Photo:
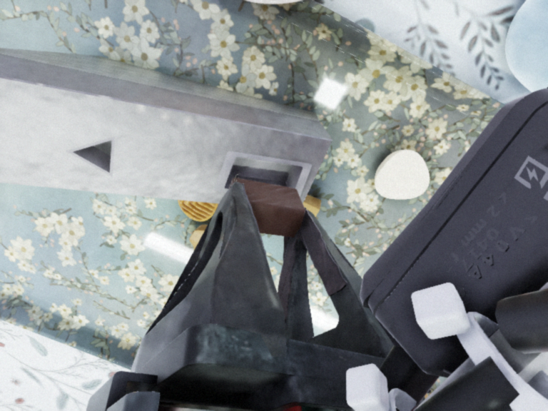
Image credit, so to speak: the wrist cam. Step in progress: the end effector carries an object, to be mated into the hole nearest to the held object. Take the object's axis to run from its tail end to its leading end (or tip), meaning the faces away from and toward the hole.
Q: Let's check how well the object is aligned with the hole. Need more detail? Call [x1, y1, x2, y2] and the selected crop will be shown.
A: [180, 80, 360, 260]
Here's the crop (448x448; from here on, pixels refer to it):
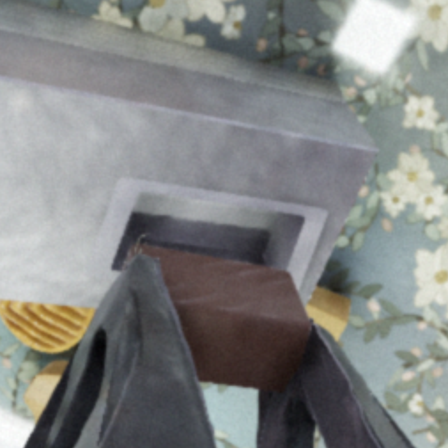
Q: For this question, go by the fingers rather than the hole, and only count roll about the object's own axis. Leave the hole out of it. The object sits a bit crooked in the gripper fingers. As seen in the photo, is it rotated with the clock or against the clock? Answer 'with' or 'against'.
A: against
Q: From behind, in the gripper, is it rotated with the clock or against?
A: against
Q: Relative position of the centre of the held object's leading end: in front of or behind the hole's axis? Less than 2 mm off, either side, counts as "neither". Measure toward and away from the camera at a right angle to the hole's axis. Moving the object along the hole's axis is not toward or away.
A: neither
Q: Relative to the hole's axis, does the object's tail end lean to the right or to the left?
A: left
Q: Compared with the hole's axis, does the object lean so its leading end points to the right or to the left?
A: right
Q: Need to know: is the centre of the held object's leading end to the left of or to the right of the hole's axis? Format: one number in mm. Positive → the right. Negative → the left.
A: -4.8
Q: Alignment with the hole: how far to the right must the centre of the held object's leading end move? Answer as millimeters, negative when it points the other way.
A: 4.8
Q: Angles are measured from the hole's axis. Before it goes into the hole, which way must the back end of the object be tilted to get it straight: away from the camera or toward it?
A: The back end must be tilted 7° away from the camera.
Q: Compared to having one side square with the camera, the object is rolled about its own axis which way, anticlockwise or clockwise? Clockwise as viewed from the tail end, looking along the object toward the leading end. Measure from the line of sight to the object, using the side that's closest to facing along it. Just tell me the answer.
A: clockwise
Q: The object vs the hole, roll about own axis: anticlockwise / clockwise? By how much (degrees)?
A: 0°
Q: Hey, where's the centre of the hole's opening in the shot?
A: (211, 243)
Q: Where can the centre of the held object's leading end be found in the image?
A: (201, 284)
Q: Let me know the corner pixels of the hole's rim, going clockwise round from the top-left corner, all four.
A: (134, 189), (311, 216), (279, 289), (110, 270)
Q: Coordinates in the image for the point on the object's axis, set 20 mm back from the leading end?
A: (217, 345)
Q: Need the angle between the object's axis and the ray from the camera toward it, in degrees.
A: 34°
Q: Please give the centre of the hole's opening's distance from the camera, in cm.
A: 18.1 cm
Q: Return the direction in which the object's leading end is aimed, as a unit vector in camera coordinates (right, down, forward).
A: [-0.17, -0.57, 0.80]
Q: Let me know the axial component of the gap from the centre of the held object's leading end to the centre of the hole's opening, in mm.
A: 10.9 mm
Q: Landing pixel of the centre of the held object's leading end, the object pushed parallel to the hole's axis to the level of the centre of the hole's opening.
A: (189, 251)
